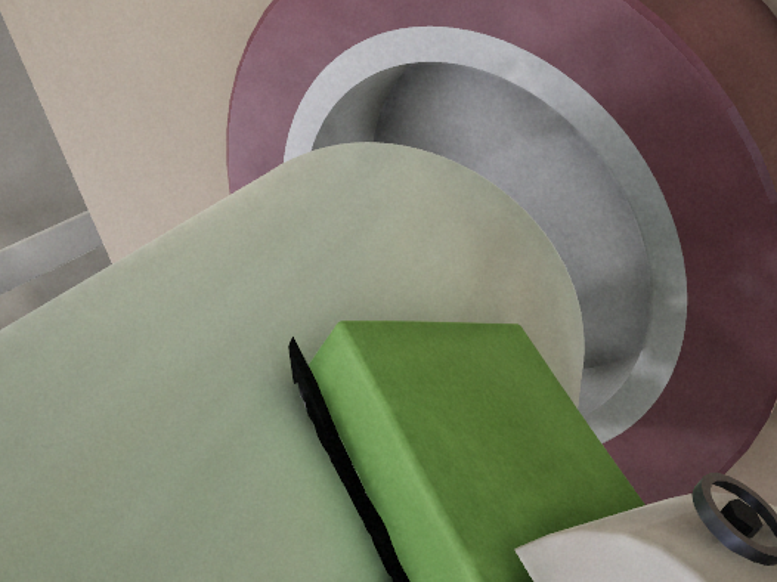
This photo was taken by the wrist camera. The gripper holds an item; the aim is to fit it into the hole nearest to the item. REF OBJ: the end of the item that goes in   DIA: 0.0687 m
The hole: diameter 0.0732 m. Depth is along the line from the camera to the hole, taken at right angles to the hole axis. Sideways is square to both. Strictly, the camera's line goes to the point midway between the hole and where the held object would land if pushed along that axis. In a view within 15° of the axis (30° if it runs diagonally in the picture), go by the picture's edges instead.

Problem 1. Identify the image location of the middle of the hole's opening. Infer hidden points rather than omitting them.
[459, 257]
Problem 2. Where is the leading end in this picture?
[393, 321]
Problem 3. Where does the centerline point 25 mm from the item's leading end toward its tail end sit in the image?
[340, 402]
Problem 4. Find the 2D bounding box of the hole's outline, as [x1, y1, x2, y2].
[305, 61, 649, 429]
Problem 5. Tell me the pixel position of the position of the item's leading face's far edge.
[285, 417]
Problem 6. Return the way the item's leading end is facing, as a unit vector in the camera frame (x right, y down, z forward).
[0.28, -0.39, 0.88]
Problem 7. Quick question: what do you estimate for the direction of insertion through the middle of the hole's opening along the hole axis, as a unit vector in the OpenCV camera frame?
[0.55, -0.40, 0.73]
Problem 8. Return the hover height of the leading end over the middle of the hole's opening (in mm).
18.6
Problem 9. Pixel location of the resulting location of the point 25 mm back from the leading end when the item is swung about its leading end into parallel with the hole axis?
[297, 398]
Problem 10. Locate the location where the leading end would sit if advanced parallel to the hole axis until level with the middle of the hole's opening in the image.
[450, 274]
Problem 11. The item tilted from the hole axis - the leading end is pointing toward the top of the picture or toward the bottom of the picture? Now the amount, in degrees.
10 degrees up
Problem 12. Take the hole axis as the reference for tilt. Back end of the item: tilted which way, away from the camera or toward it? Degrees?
Toward the camera, 15°
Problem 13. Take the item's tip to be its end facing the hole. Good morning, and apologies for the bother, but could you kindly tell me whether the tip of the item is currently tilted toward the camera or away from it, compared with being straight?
Away
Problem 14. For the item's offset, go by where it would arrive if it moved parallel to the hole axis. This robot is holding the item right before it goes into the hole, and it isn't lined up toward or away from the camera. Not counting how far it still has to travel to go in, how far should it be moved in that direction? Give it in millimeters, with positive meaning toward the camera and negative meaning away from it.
+4.4 mm
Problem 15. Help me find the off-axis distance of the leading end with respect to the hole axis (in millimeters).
4.6
